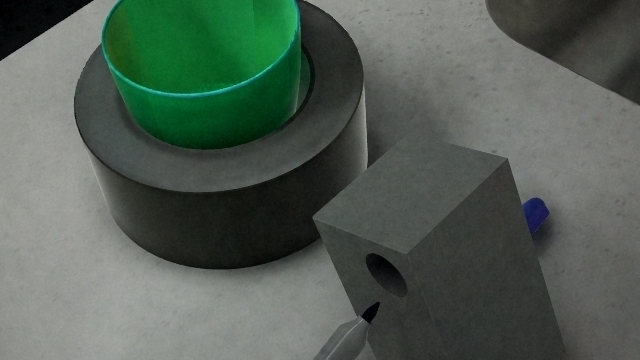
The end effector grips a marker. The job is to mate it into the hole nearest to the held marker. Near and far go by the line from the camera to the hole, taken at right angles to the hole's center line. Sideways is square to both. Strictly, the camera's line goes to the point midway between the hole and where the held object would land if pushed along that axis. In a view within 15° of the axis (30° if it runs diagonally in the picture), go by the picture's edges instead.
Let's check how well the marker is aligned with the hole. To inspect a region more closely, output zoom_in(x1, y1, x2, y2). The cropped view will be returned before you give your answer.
zoom_in(290, 180, 470, 360)
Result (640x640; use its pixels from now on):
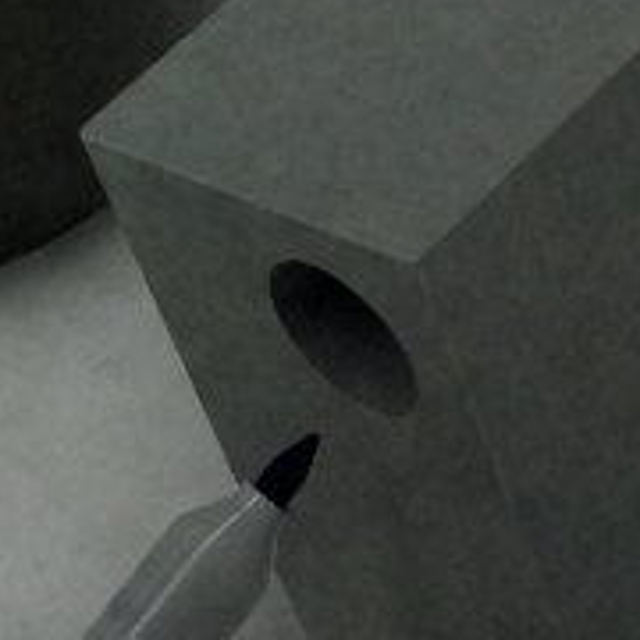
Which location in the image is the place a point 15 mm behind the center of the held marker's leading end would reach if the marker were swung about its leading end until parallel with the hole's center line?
(201, 545)
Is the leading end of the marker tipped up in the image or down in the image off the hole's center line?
Up
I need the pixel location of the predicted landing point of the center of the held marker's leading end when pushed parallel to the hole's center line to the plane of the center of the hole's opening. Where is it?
(351, 401)
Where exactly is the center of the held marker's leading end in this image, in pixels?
(318, 433)
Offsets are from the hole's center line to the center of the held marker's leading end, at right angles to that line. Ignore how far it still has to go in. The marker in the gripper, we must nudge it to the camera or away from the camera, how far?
To the camera, 7.9 mm.
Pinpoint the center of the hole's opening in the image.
(342, 338)
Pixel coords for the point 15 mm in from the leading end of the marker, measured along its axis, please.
(213, 566)
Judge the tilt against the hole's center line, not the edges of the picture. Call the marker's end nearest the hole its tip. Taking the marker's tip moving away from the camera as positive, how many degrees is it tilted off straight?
-32°
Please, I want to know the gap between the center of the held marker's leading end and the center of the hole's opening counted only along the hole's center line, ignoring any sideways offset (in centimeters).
0.44 cm
